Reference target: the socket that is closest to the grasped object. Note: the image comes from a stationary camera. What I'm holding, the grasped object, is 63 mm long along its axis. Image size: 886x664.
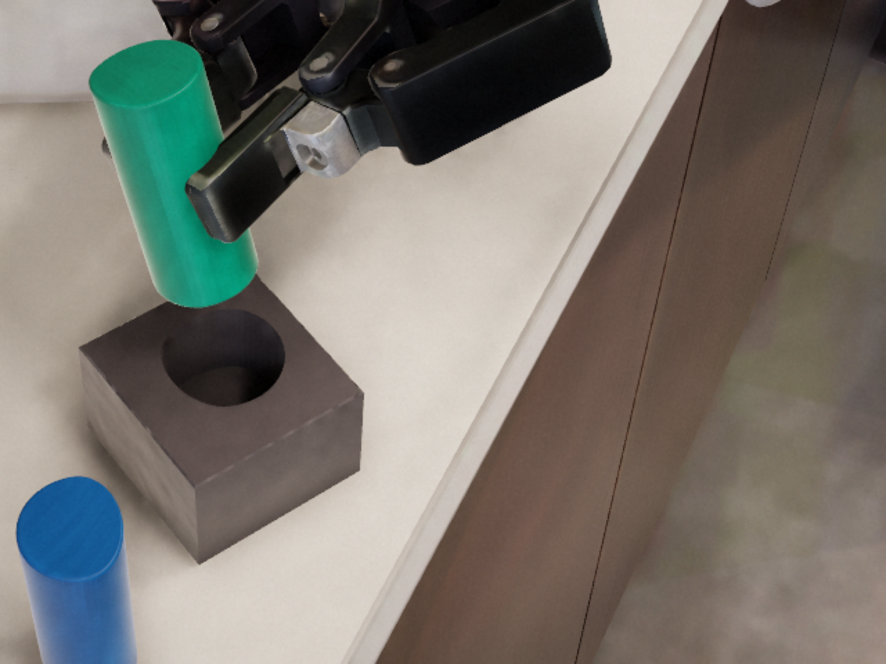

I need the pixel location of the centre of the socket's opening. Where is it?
(223, 356)
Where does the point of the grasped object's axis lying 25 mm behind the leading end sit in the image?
(183, 197)
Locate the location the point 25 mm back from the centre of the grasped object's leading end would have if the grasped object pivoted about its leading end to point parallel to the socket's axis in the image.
(203, 207)
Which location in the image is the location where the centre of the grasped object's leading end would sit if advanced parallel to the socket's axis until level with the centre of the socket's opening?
(209, 353)
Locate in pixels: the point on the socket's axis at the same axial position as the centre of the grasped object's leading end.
(221, 276)
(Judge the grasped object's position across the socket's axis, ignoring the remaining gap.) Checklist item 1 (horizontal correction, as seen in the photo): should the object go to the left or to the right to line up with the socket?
Right
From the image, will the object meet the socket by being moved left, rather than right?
No
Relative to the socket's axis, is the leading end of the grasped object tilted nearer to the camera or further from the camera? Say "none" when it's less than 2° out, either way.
nearer
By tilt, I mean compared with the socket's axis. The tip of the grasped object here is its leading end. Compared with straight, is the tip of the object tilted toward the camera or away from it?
The tip is tilted 11° toward the camera.
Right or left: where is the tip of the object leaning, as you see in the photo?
right
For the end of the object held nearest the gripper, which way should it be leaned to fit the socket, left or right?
right
